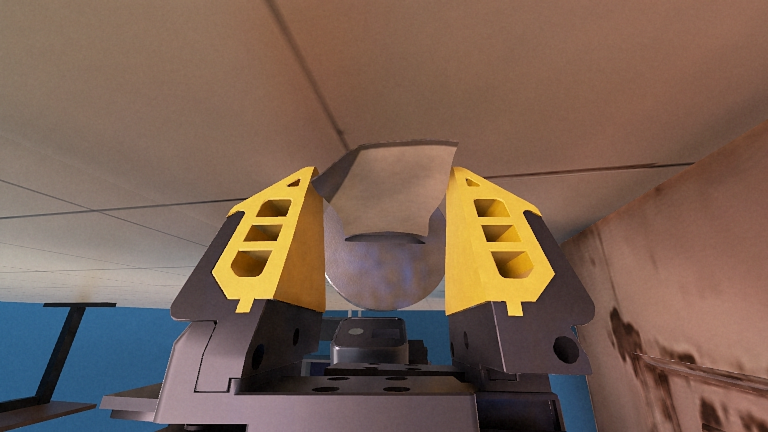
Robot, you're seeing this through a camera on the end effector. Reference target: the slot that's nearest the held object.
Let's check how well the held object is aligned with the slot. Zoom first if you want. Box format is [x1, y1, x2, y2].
[300, 100, 480, 280]
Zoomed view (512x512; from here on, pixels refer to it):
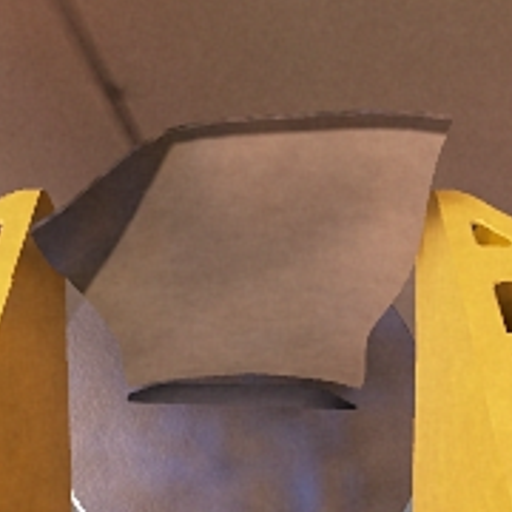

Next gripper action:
Swing the held object's tail end 5° to the right and 2° further from the camera, pivoting on its leading end. Move the held object 1 mm to the right and 2 mm nearer to the camera. Then guide it straight in.
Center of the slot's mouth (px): (243, 394)
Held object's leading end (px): (244, 380)
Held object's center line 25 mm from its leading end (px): (245, 346)
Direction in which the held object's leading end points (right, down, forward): [0.00, 0.35, 0.94]
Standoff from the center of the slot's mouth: 5 mm
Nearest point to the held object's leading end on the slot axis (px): (245, 389)
